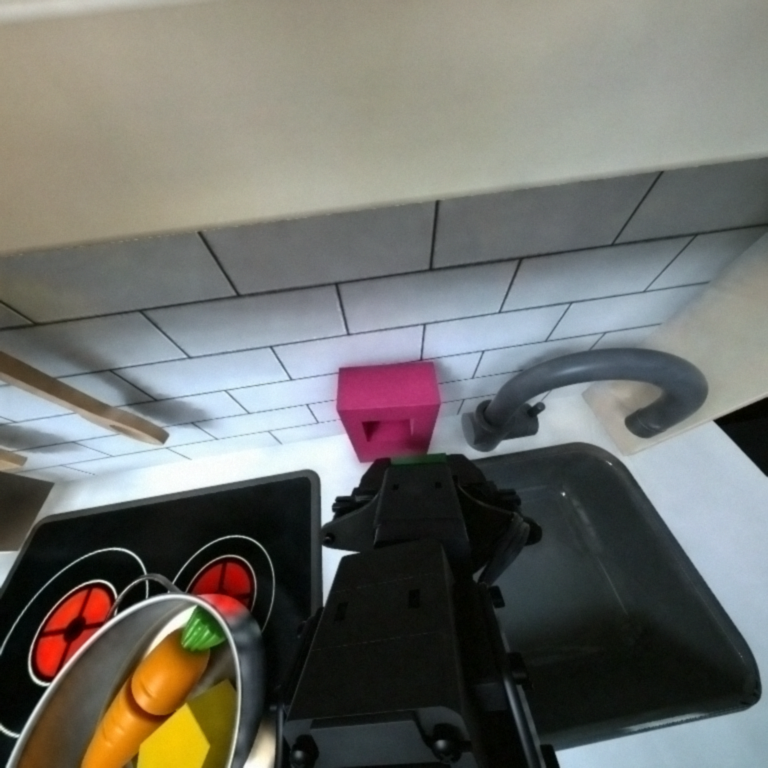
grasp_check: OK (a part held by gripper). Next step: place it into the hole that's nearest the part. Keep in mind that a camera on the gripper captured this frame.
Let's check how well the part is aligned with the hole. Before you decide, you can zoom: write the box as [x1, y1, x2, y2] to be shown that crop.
[300, 330, 500, 530]
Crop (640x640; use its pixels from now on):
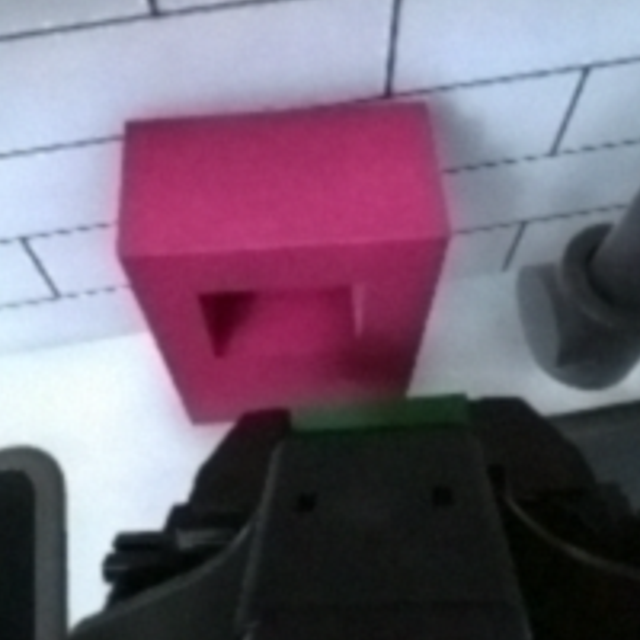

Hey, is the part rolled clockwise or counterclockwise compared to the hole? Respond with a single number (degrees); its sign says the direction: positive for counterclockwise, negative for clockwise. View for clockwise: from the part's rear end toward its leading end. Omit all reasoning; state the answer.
6

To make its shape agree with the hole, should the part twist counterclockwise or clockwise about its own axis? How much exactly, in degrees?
6 degrees clockwise

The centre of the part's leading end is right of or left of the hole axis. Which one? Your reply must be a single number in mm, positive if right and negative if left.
20.5

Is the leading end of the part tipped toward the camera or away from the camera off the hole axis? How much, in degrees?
13 degrees toward

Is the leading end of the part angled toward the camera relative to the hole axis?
Yes
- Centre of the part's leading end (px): [379, 407]
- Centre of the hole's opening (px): [284, 323]
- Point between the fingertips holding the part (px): [383, 446]
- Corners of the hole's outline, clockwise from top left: [196, 294], [365, 283], [358, 349], [215, 358]
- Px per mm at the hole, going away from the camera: 1.7
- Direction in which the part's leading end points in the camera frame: [-0.06, -0.93, 0.36]
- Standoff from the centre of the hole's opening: 21.6 mm
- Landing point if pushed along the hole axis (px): [368, 319]
